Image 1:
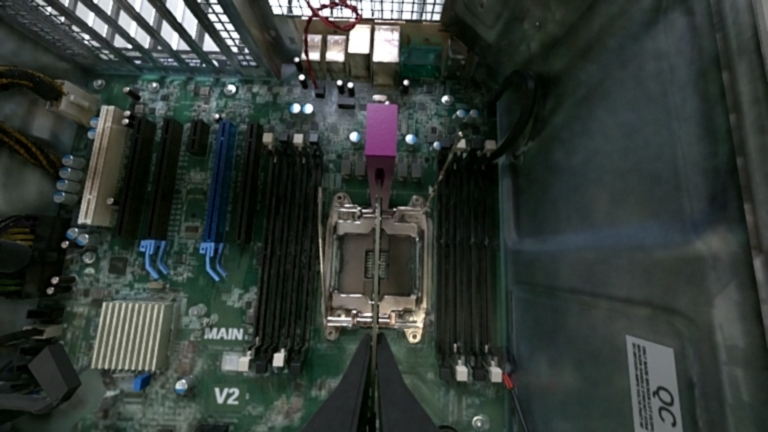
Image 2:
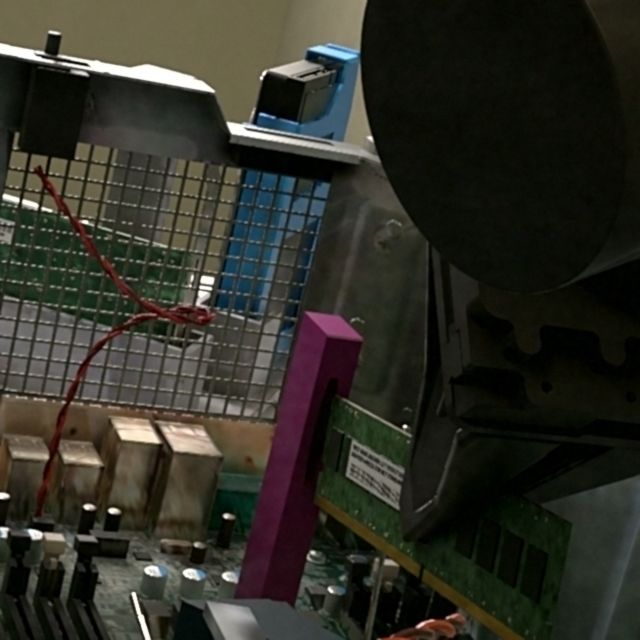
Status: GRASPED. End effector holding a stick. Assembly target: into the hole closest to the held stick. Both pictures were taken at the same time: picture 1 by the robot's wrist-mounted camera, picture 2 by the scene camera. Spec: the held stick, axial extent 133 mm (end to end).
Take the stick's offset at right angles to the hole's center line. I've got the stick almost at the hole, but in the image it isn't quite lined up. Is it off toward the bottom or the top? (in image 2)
bottom

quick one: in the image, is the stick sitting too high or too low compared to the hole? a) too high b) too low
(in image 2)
b

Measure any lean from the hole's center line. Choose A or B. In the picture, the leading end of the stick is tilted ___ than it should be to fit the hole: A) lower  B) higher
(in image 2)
A

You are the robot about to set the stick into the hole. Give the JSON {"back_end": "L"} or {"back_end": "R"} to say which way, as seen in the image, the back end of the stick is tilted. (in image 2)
{"back_end": "R"}

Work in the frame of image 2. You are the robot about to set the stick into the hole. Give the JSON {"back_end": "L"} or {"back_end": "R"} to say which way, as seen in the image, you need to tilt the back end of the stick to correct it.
{"back_end": "L"}

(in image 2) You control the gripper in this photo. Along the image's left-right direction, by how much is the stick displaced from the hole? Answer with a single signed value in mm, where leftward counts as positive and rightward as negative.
+1 mm

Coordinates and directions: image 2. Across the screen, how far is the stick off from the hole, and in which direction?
1 mm to the left
